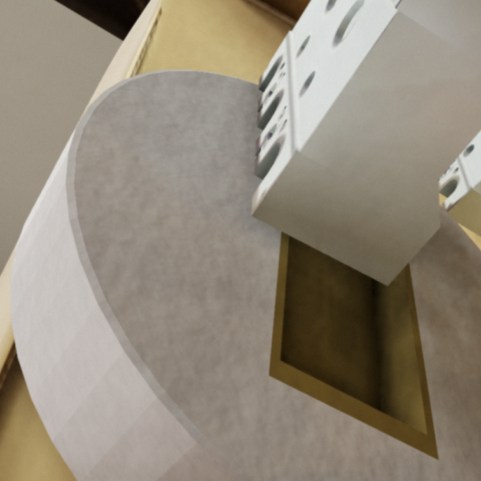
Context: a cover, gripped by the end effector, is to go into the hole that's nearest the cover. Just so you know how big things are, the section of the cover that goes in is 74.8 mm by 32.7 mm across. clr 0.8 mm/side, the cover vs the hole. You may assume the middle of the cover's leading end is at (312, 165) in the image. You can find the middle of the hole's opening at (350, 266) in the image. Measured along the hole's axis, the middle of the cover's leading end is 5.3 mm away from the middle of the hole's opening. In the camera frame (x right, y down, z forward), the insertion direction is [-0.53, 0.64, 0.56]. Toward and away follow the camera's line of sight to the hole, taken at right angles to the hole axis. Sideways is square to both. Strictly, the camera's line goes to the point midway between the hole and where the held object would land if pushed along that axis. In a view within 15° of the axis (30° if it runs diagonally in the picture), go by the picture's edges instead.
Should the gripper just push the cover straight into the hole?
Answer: Not yet. Tilt the cover's tail end 4 deg right and 4 deg toward the camera, pivoting on its leading end. Shift the cover 0.0229 m right and 0.0151 m toward the camera. Then slide it straight in.
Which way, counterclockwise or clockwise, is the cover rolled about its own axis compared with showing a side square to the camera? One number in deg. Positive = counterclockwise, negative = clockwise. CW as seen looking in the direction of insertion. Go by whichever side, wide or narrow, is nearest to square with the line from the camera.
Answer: +18
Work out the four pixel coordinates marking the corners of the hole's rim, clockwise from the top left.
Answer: (295, 145), (395, 207), (427, 435), (280, 360)
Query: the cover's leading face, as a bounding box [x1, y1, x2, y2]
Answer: [251, 79, 387, 286]
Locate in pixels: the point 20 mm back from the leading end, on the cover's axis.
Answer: (360, 100)
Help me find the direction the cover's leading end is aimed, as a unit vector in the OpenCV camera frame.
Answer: [-0.50, 0.71, 0.49]
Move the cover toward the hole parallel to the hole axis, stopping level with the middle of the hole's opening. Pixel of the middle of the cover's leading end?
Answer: (300, 180)
